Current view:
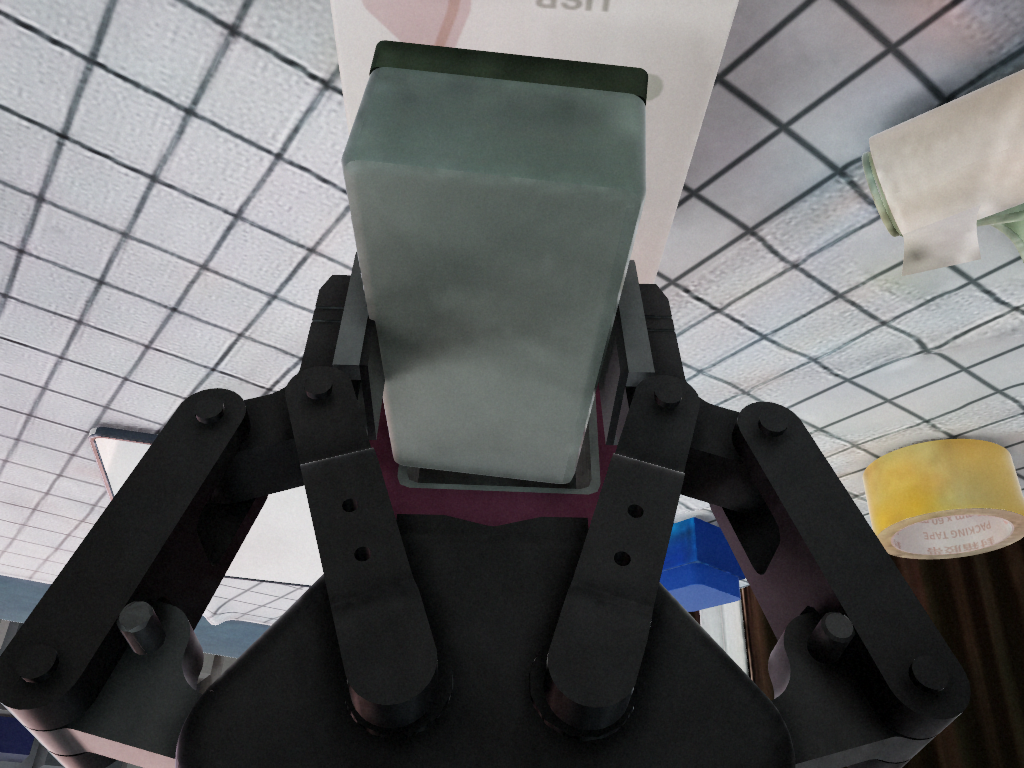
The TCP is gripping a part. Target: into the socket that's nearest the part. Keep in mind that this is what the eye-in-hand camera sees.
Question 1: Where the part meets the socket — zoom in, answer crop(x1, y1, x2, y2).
crop(220, 40, 790, 610)
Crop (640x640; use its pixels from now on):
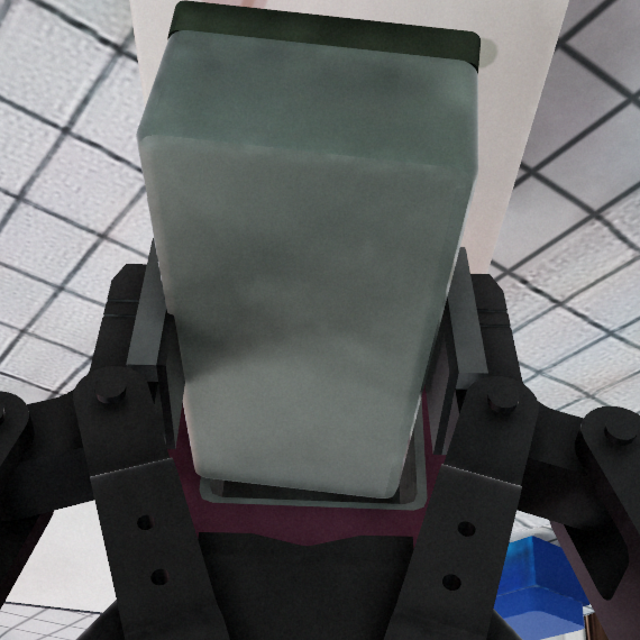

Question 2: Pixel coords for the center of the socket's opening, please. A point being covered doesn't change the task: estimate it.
[315, 442]

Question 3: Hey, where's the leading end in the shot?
[301, 436]

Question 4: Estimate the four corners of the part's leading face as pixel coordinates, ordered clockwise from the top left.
[217, 375], [400, 396], [392, 502], [196, 479]

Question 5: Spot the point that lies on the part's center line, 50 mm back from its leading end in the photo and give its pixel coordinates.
[306, 319]

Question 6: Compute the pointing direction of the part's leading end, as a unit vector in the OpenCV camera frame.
[-0.04, 0.52, 0.86]

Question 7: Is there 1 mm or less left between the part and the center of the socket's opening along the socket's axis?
Yes

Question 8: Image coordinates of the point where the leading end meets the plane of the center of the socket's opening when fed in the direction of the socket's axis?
[301, 437]

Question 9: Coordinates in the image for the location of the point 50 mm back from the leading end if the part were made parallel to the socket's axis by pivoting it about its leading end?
[306, 319]

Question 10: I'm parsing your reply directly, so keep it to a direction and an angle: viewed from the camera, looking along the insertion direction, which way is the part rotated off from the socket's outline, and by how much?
clockwise 5°

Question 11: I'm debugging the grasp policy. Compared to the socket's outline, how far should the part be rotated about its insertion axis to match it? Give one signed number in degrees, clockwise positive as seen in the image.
-5°

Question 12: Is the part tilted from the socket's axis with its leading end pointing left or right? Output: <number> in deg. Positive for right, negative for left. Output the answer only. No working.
0

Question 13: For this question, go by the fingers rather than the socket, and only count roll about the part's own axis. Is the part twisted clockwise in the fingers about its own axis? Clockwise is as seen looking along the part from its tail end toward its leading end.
Yes

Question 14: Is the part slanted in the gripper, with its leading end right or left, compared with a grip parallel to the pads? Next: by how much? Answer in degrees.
0 degrees

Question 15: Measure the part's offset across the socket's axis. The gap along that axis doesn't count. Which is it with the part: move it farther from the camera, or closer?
Move it closer to the camera, 1.2 mm.

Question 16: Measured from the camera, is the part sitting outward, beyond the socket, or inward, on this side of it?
Outward

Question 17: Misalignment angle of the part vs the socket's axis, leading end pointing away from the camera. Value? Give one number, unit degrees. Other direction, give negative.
0

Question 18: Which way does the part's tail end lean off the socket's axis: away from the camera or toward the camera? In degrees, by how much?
0 degrees

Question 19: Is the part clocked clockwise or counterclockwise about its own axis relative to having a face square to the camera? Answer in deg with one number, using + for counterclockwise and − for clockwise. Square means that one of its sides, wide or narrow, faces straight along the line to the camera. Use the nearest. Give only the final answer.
-5
